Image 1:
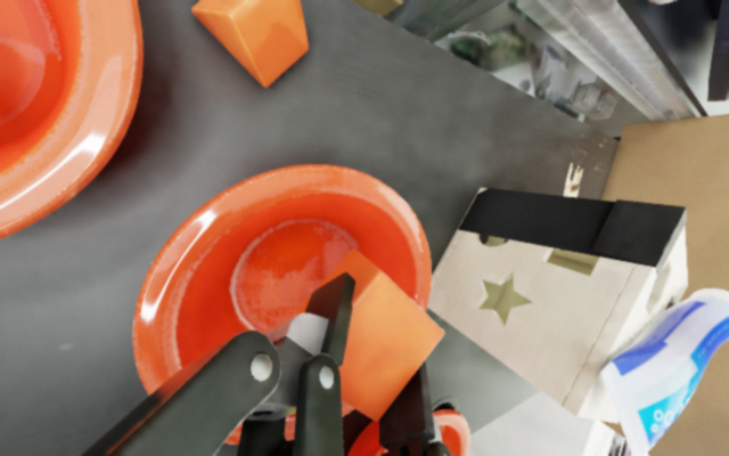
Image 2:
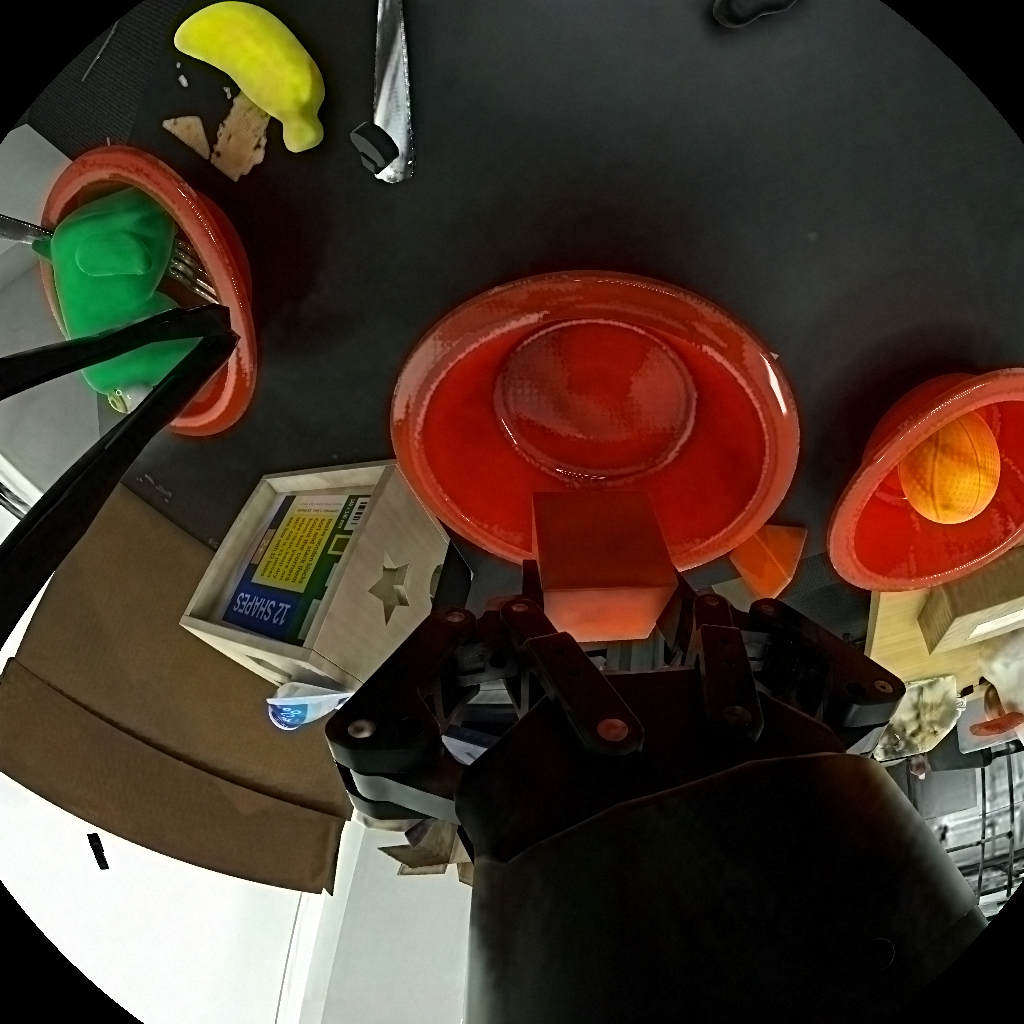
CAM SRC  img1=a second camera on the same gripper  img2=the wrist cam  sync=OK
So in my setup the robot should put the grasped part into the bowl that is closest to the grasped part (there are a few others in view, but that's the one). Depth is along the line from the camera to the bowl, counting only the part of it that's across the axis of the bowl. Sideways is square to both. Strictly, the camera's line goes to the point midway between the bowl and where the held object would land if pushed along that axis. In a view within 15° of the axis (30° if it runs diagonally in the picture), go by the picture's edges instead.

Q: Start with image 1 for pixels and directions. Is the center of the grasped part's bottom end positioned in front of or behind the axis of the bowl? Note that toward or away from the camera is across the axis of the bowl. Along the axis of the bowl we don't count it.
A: in front

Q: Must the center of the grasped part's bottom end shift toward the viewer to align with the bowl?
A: no

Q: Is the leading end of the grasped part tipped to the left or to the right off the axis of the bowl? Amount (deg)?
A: right, 3°

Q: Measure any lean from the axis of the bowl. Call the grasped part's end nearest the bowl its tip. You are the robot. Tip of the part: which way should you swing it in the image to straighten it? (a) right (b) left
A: b

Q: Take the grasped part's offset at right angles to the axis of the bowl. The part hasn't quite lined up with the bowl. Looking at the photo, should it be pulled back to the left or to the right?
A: It should be pulled back to the left.

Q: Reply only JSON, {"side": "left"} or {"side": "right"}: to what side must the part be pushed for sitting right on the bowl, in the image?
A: {"side": "left"}

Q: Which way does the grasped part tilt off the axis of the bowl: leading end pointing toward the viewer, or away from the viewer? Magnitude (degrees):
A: away, 10°
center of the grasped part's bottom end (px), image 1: (352, 303)
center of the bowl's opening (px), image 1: (327, 313)
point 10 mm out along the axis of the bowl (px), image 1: (333, 322)
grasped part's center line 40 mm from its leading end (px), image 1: (382, 341)
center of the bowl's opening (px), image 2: (588, 478)
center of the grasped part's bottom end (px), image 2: (585, 525)
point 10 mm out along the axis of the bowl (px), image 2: (586, 496)
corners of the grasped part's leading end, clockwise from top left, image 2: (532, 489), (648, 488), (627, 554), (531, 556)
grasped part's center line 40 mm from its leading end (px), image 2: (594, 609)
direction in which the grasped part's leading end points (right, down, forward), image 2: [0.01, -0.78, 0.63]
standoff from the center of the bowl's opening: 13.2 mm
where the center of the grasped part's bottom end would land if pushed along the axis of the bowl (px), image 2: (587, 502)
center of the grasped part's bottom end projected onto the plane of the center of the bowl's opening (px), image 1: (343, 292)
